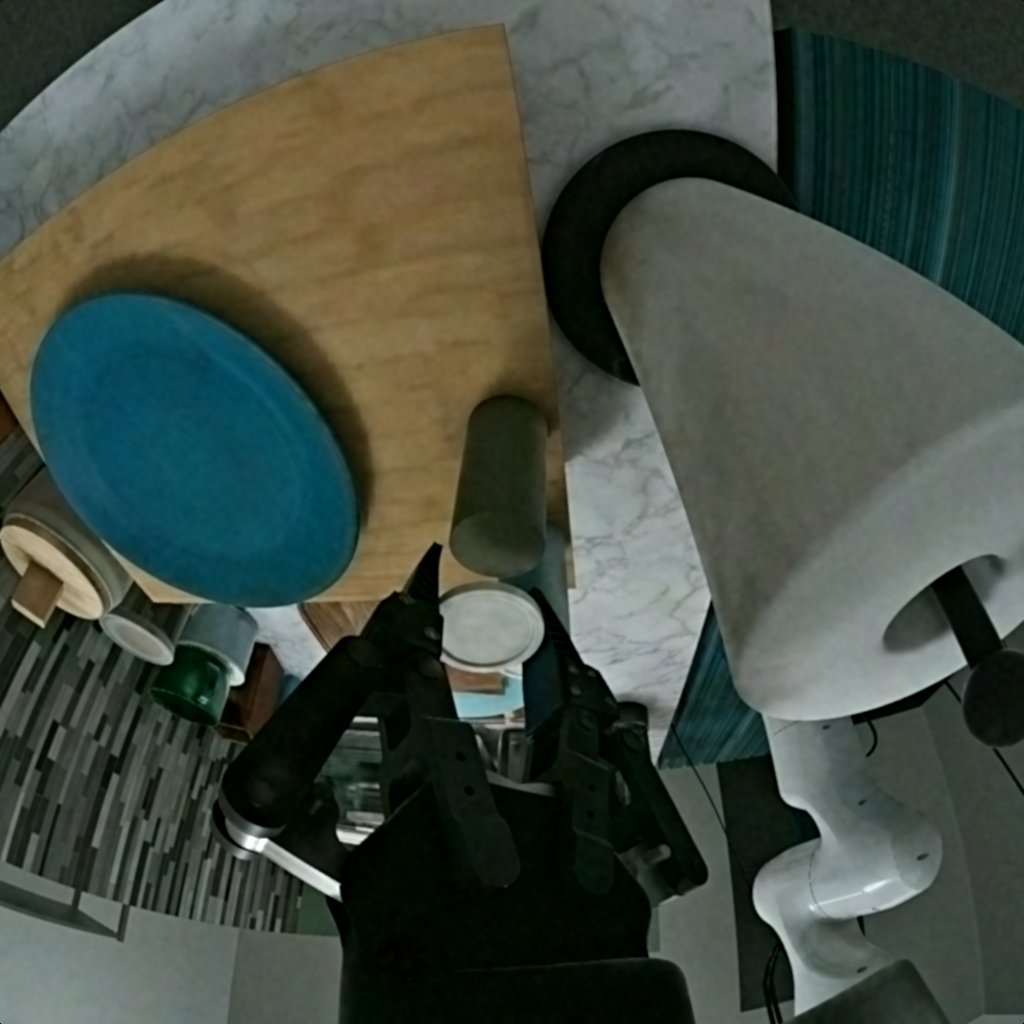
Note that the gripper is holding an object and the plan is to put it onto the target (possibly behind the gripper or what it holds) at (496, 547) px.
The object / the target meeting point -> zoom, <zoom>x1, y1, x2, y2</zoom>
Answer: <zoom>350, 400, 610, 660</zoom>
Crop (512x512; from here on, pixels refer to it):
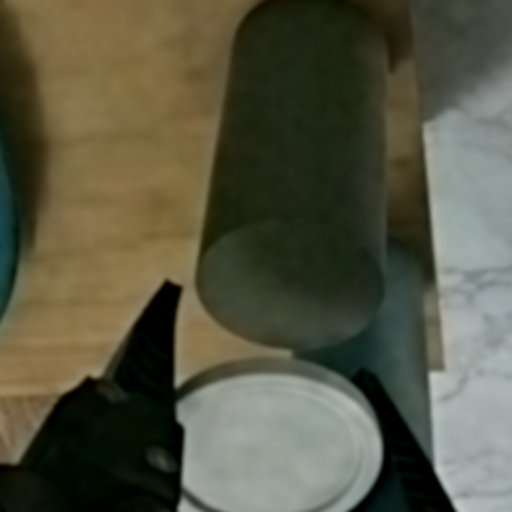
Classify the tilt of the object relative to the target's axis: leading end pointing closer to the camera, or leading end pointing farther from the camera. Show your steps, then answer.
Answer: Leading end at (264, 442)
10 mm back along its center line: (265, 481)
If it were straight, that would be at (261, 488)
The difference has a component of 6.5 px closer to the camera
At about 2.86 px/mm, that's 6.5 / 2.86 = 2.3 mm
Its back end leans asin(2.3 / 10) = 13° that way, so its leading end points farther from the camera
Answer: Farther
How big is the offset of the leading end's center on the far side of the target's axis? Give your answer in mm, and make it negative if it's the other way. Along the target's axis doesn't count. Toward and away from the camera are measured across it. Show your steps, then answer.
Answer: Leading end at (264, 442), target at (289, 290)
Gap along the axis ≈ 32.5 mm
Pushed straight on, it lands at (275, 311)
Its miss has a component of 21.3 px farther from the camera
Scale that way ≈ 3.27 px/mm
Offset = 21.3 / 3.27 = 6.5 mm
Answer: 6.5
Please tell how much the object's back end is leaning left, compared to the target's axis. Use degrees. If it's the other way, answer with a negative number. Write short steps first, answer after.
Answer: Leading end at (264, 442)
10 mm back along its center line: (265, 481)
If it were straight, that would be at (261, 488)
The difference has a component of 4.3 px right
At about 5.64 px/mm, that's 4.3 / 5.64 = 0.8 mm
Its back end leans asin(0.8 / 10) = 5° that way, so its leading end points left
Answer: -5
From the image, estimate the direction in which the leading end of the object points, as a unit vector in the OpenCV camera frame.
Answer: [-0.06, -0.51, 0.86]
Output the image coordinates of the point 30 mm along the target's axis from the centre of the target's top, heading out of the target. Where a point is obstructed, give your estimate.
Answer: (280, 412)
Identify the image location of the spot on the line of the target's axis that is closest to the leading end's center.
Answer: (280, 424)
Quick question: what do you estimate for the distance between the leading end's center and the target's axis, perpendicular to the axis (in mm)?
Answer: 7.0 mm
